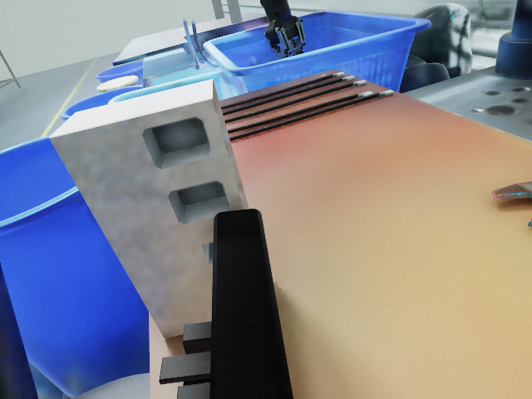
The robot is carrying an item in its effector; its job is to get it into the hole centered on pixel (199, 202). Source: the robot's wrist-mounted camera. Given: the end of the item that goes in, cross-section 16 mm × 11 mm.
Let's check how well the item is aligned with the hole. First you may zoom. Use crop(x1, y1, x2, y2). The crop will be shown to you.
crop(160, 150, 380, 370)
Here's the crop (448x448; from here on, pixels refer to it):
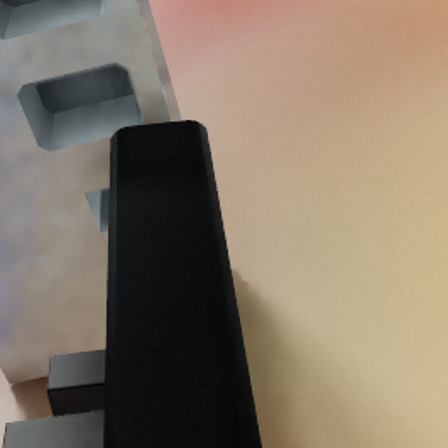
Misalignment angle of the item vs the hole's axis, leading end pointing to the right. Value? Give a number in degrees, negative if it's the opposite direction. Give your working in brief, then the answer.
Leading end at (160, 145)
30 mm back along its center line: (170, 274)
If it were straight, that would be at (173, 270)
The difference has a component of 2.7 px to the left
At about 7.33 px/mm, that's 2.7 / 7.33 = 0.4 mm
Its back end leans asin(0.4 / 30) = 1° that way, so its leading end points to the right
So: +1
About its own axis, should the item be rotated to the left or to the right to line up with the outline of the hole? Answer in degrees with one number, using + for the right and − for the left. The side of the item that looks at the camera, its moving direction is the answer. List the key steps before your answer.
Across its leading end, its midline runs from (116, 149) to (204, 140)
Matched to the hole, that would run from (117, 155) to (203, 135)
So it's rolled about 9° to the right
So: -9
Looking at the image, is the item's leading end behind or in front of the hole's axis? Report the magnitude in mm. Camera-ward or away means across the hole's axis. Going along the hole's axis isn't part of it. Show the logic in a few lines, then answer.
Leading end at (160, 145), hole at (81, 108)
Gap along the axis ≈ 6.7 mm
Pushed straight in, it lands at (158, 123)
Its miss has a component of 17.2 px away from the viewer
Scale that way ≈ 4.78 px/mm
Offset = 17.2 / 4.78 = 3.6 mm
So: 3.6 mm behind
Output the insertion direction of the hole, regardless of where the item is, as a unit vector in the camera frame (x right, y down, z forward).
[-0.12, -0.52, 0.85]
